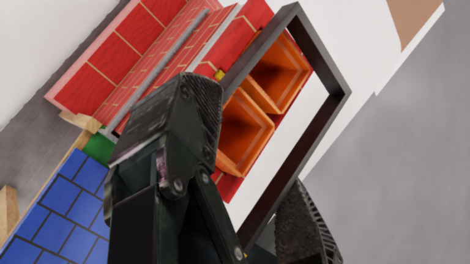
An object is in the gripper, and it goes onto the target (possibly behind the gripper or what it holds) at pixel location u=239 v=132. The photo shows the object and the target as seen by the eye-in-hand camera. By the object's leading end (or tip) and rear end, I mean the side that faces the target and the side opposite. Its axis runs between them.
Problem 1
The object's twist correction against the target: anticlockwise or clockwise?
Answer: The twist correction is anticlockwise.
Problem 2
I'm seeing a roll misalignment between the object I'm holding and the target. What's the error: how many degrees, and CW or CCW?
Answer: 4° CW
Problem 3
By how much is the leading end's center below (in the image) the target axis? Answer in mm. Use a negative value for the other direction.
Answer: 3.2
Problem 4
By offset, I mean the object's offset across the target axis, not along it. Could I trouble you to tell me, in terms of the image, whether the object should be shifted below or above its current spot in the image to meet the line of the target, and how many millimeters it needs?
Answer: Above, 3.2 mm
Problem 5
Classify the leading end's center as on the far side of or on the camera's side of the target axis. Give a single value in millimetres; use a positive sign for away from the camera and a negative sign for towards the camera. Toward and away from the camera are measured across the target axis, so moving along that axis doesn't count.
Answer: 4.5
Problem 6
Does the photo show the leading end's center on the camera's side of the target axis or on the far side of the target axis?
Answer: far side
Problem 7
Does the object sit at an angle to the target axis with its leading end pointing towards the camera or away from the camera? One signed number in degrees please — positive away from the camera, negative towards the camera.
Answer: 0
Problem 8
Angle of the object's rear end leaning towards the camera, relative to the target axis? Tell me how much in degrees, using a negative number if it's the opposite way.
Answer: 0
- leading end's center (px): (247, 139)
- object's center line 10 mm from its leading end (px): (257, 141)
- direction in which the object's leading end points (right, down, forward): [-0.57, -0.08, 0.82]
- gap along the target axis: 2.3 mm
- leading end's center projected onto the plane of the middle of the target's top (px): (244, 139)
